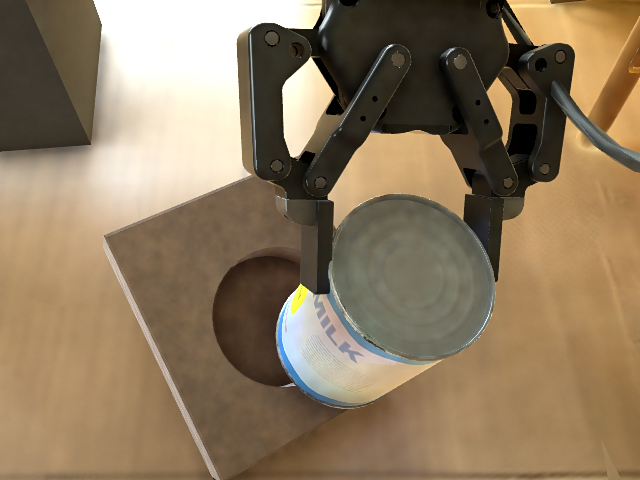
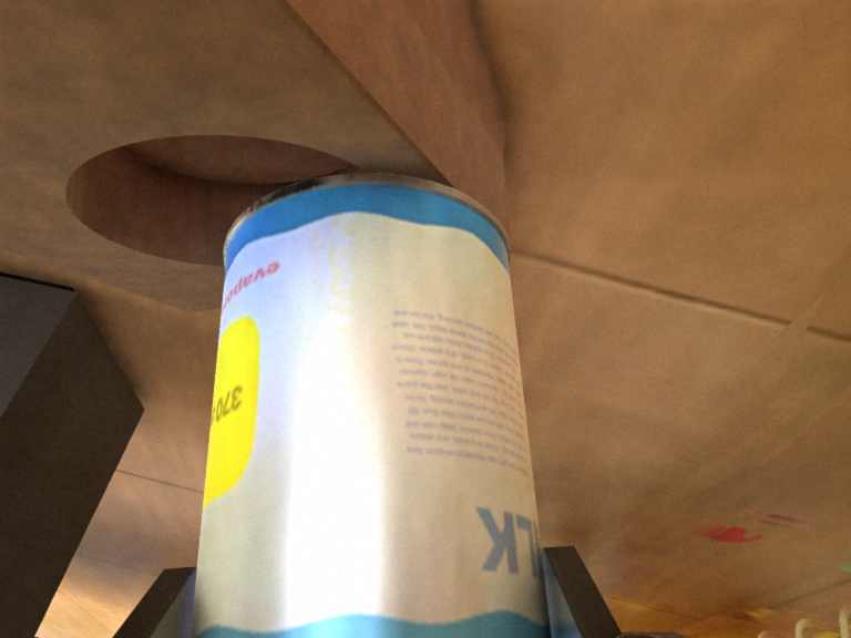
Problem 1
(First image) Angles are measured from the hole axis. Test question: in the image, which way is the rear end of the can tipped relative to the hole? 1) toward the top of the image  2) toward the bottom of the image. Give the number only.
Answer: 1
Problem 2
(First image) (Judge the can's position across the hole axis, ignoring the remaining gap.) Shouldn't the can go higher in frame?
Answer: Yes
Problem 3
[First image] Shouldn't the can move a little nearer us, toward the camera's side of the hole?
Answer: Yes
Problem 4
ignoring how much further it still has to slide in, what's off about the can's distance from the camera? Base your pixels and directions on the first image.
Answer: it's too far
